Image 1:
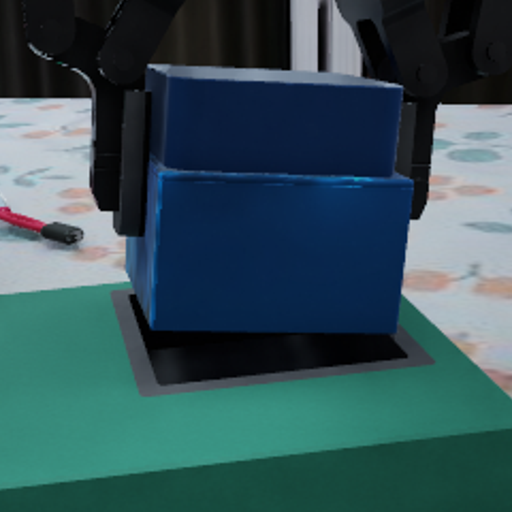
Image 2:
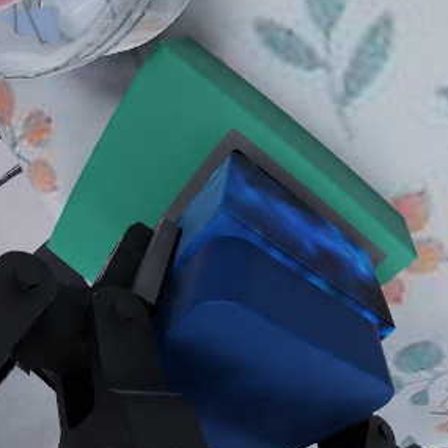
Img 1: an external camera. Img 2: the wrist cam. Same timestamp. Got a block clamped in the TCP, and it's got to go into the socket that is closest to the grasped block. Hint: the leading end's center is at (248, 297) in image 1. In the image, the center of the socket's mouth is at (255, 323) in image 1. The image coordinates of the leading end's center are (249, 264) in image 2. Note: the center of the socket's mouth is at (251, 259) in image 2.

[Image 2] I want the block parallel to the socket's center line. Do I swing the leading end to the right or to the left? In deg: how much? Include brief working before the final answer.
Leading end at (249, 264)
50 mm back along its center line: (243, 376)
If it were straight, that would be at (215, 372)
The difference has a component of 28.1 px to the right
At about 3.8 px/mm, that's 28.1 / 3.8 = 7.4 mm
Its back end leans asin(7.4 / 50) = 9° that way, so its leading end points to the left
Answer: right, 9°
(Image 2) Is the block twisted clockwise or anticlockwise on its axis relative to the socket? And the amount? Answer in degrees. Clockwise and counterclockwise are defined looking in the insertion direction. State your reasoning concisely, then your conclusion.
Across its leading end, its midline runs from (178, 216) to (311, 303)
Matched to the socket, that would run from (177, 217) to (311, 302)
So it's rolled about 1° clockwise
Answer: clockwise, 1°
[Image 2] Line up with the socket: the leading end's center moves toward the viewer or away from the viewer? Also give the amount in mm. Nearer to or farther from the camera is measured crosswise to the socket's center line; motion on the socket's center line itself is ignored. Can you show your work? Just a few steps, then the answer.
Image 2: leading end at (249, 264), socket at (251, 259)
Image 1: leading end at (248, 297), socket at (255, 323)
Let g be the gap along the axis, d the offset away from image 2's camera, and s the offset to the right in image 2
s ≈ -0.1 mm
In image 2 it looks 1.9 mm out along the axis: 0.6 g + 0.8 d = 1.9
In image 1 it looks 7.0 mm out along the axis: 0.92 g - 0.31 d + 0.24 s = 7.0
Solving: g = 6.7 mm, d = -2.7 mm
Answer: away, 2.7 mm
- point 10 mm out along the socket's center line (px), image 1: (254, 289)
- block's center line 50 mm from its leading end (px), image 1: (262, 115)
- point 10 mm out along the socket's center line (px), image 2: (246, 275)
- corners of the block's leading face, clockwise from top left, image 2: (233, 149), (369, 252), (260, 343), (135, 270)
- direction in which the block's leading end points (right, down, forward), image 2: [0.04, -0.44, 0.90]
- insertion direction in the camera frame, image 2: [0.19, -0.42, 0.89]
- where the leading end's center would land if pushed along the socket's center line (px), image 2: (252, 253)
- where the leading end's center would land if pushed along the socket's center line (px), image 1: (249, 320)
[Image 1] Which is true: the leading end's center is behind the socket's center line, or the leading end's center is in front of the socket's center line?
behind
